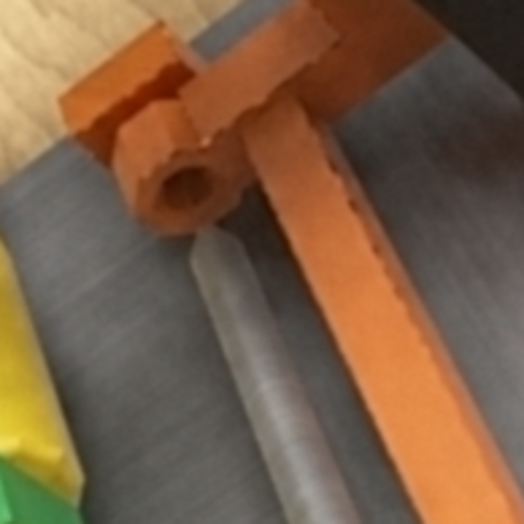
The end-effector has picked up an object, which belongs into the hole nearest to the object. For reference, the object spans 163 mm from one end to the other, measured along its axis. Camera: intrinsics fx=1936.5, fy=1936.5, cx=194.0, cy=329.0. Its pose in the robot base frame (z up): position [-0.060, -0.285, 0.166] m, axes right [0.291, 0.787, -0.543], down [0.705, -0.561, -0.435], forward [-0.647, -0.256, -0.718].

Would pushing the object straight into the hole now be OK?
Not yet. Tilt the object's back end 15° further from the camera, pivoting on its leading end. Move the object 2.4 mm nearer to the camera. Then push it straight in.

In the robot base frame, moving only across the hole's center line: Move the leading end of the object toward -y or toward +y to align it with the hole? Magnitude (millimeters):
+y, 0.6 mm

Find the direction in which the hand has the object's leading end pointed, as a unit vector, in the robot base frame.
[-0.97, -0.06, -0.25]

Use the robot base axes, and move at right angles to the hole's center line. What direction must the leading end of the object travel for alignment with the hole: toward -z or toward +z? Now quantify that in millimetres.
+z, 2.3 mm

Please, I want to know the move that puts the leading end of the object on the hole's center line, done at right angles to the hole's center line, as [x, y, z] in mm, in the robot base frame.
[0.0, 0.6, 2.3]
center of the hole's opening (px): [189, 193]
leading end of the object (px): [208, 233]
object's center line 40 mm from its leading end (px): [290, 437]
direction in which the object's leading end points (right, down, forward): [-0.19, -0.54, 0.82]
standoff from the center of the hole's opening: 4.8 mm
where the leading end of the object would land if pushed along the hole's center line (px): [196, 205]
